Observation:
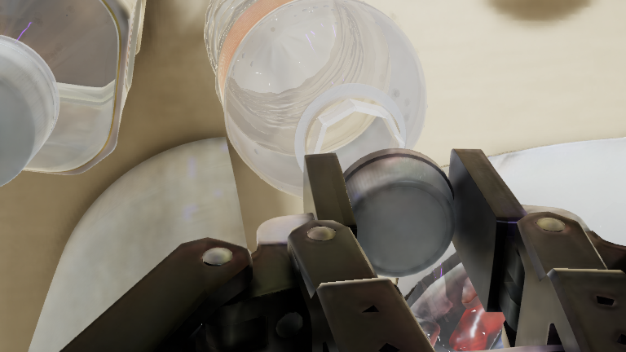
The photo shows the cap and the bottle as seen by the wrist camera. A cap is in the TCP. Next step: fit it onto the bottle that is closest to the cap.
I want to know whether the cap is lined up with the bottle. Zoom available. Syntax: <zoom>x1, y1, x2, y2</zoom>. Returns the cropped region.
<zoom>250, 82, 520, 352</zoom>
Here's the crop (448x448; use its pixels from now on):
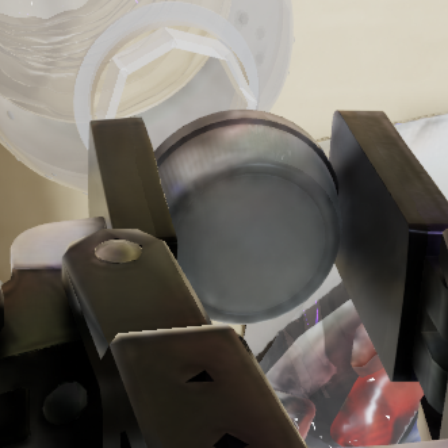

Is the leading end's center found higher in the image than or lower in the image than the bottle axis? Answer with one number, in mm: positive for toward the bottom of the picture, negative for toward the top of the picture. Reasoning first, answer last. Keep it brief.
Leading end at (234, 206), bottle at (180, 114)
Gap along the axis ≈ 20.7 mm
Pushed straight on, it lands at (199, 156)
Its miss has a component of 42.5 px toward the bottom of the picture
Scale that way ≈ 6.01 px/mm
Offset = 42.5 / 6.01 = 7.1 mm
Final answer: 7.1

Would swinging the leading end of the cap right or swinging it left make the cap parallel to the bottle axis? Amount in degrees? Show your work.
Leading end at (234, 206)
10 mm back along its center line: (248, 240)
If it were straight, that would be at (254, 234)
The difference has a component of 6.6 px left
At about 7.17 px/mm, that's 6.6 / 7.17 = 0.9 mm
Its rear end leans asin(0.9 / 10) = 5° that way, so its leading end points right
Final answer: left, 5°

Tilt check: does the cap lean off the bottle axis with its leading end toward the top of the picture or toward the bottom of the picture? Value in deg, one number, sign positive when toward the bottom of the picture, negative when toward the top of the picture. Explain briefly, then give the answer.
Leading end at (234, 206)
10 mm back along its center line: (248, 240)
If it were straight, that would be at (254, 234)
The difference has a component of 4.9 px toward the bottom of the picture
At about 6.77 px/mm, that's 4.9 / 6.77 = 0.7 mm
Its rear end leans asin(0.7 / 10) = 4° that way, so its leading end points toward the top of the picture
Final answer: -4
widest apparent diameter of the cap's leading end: 207 px
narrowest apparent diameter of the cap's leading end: 183 px
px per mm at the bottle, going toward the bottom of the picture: 6.1
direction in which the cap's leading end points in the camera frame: [-0.08, -0.42, 0.91]
